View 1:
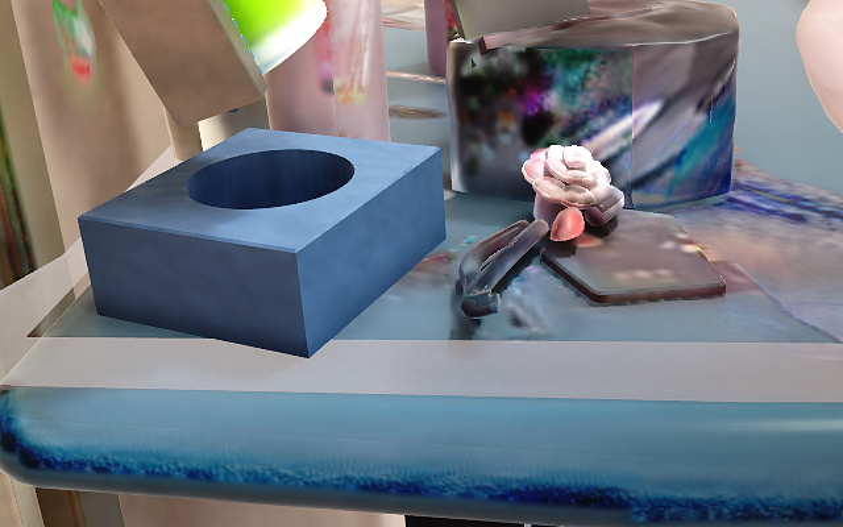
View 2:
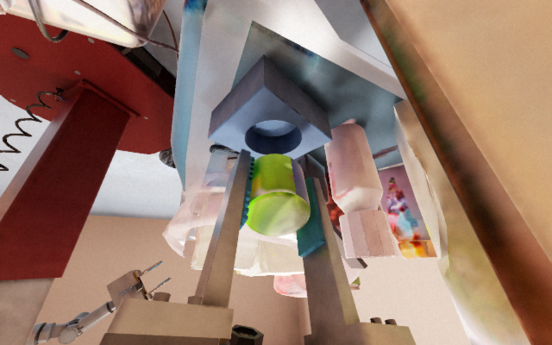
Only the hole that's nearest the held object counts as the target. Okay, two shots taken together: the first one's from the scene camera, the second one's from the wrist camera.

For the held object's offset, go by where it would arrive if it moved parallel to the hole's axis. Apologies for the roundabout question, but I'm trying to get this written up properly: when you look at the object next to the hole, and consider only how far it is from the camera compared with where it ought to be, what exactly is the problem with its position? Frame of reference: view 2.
It's too far from the camera
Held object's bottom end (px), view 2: (274, 178)
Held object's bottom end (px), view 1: (258, 54)
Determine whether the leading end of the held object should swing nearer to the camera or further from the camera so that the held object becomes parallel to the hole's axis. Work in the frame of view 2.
Nearer
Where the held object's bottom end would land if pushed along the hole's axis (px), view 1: (274, 177)
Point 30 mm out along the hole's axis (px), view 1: (255, 62)
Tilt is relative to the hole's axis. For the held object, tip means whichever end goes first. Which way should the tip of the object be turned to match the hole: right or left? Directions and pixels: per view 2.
Right
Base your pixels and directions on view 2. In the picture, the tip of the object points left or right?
left
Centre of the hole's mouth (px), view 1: (270, 177)
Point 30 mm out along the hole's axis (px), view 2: (274, 175)
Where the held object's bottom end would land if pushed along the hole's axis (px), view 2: (272, 140)
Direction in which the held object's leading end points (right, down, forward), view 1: [0.50, 0.74, 0.46]
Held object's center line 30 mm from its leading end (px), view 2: (277, 211)
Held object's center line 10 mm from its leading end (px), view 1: (235, 20)
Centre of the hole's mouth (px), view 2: (273, 140)
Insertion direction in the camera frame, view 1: [0.06, 0.91, 0.42]
